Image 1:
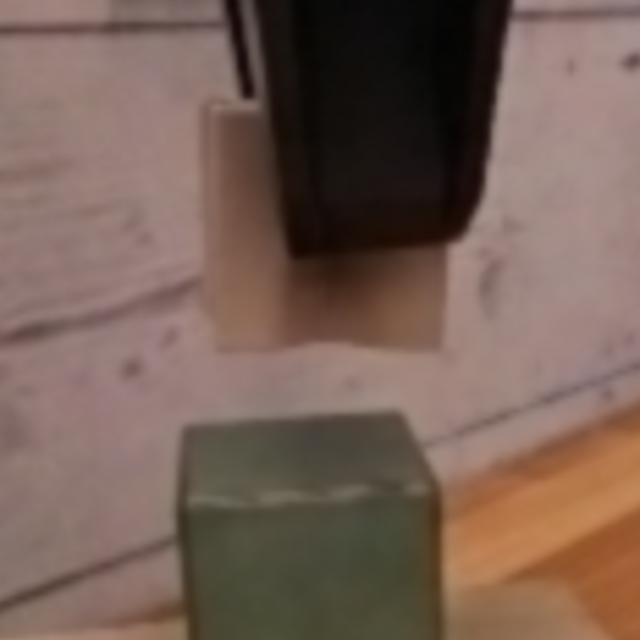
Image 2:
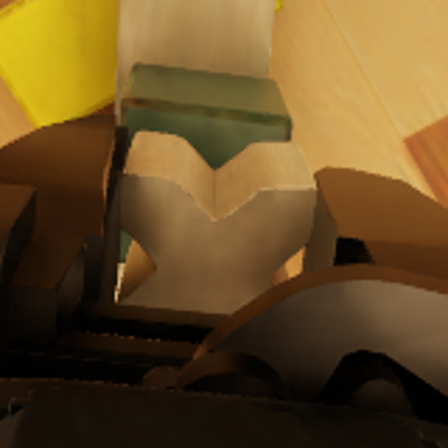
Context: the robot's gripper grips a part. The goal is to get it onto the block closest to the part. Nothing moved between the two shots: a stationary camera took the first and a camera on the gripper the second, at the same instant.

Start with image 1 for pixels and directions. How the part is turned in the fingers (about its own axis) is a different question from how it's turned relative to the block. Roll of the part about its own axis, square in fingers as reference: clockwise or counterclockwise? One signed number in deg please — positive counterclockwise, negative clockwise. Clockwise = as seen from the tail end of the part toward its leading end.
-0.1
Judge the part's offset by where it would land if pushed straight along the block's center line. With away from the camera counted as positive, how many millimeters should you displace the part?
2 mm
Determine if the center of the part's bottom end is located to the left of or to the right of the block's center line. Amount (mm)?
Right, 3 mm
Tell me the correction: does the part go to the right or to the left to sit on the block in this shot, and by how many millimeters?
To the left, 3 millimeters
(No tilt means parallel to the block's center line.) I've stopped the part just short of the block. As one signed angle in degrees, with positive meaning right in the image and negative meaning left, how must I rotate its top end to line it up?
-3.6°
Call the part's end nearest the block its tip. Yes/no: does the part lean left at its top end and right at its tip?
no
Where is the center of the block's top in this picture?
[300, 449]
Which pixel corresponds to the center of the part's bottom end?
[316, 327]
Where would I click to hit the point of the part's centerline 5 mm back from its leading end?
[317, 284]
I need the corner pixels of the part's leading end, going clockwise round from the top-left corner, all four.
[203, 306], [401, 306], [445, 351], [212, 353]
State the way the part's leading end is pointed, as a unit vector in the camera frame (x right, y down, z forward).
[-0.03, 0.94, 0.34]
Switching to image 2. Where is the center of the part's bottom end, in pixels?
[210, 214]
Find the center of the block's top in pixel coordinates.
[195, 193]
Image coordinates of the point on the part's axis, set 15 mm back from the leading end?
[210, 248]
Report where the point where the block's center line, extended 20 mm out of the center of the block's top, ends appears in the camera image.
[195, 240]
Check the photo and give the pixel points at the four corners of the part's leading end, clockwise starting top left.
[135, 127], [301, 142], [282, 299], [123, 283]
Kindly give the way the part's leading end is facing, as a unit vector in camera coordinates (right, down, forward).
[0.06, -0.21, 0.98]
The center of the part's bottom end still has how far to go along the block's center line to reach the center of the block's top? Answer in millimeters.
15 mm
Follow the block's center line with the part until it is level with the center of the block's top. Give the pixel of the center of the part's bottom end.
[209, 181]
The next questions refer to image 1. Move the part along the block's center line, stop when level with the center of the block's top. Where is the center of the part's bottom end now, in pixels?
[322, 453]
